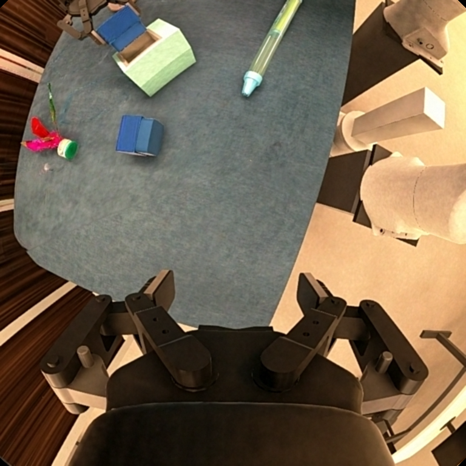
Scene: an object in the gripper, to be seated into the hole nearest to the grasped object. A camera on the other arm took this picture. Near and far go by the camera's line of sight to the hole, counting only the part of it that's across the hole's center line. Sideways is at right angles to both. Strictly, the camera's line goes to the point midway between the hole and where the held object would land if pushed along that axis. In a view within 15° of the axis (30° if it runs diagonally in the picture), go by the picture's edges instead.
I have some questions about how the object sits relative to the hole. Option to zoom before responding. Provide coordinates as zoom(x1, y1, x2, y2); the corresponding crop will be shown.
zoom(100, 0, 200, 100)
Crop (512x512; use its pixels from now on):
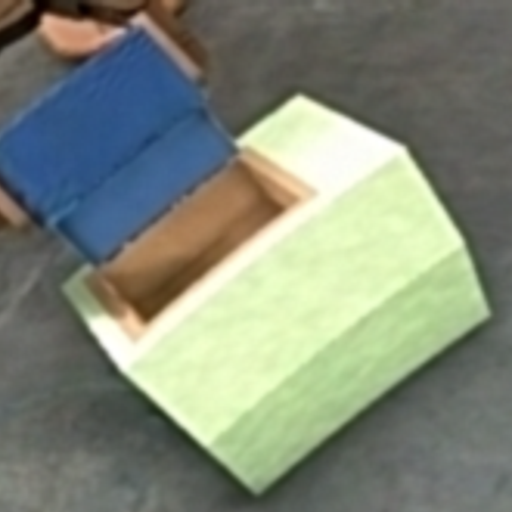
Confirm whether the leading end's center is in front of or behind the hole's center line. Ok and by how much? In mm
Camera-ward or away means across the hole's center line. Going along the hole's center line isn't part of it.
Hard to tell from this view: somewhere between 1.0 mm behind and 13.0 mm behind. I'd look again from closer, or from another side.
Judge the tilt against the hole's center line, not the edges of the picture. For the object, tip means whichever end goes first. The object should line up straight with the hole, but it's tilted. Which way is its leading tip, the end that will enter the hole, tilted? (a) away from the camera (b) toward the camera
b
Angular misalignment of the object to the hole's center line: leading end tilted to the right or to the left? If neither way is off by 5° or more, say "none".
none
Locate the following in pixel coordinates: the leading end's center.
(163, 209)
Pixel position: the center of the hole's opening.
(191, 236)
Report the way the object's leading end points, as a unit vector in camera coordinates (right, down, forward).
[0.44, 0.36, 0.82]
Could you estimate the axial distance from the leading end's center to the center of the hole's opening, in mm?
14.9 mm
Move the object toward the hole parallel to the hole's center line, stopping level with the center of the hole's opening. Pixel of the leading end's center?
(187, 235)
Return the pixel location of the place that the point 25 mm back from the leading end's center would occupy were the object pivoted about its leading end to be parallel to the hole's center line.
(121, 164)
